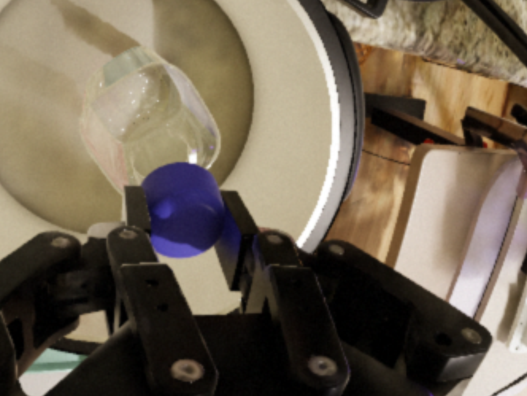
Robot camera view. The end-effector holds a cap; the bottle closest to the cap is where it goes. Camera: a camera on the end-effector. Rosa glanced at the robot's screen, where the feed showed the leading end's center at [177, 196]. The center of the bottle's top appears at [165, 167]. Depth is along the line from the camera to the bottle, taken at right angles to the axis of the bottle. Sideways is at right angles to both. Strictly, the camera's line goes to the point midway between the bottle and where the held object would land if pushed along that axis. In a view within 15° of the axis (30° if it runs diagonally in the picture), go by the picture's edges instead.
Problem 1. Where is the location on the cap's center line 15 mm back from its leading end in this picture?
[183, 222]

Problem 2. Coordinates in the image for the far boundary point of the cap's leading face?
[190, 225]

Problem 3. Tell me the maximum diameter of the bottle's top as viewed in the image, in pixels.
64

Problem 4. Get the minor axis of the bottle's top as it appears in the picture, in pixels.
59

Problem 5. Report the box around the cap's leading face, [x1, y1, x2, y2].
[136, 161, 218, 228]

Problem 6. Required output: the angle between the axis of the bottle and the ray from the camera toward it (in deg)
21

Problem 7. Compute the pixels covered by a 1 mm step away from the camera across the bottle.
2.3

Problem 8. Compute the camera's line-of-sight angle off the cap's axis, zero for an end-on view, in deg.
37

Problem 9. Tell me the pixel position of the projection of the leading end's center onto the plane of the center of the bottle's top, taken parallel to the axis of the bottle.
[172, 183]

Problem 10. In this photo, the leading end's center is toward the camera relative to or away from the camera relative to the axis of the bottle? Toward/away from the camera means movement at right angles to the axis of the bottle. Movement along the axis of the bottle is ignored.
away

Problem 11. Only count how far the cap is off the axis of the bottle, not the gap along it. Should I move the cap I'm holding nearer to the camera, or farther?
I should move it nearer.

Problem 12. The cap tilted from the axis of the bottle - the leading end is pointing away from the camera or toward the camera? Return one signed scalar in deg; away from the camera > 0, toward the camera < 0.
-12

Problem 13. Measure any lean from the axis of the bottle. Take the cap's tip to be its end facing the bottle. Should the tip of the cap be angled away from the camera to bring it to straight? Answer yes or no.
yes

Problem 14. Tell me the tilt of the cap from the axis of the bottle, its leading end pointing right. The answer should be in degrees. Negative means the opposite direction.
6
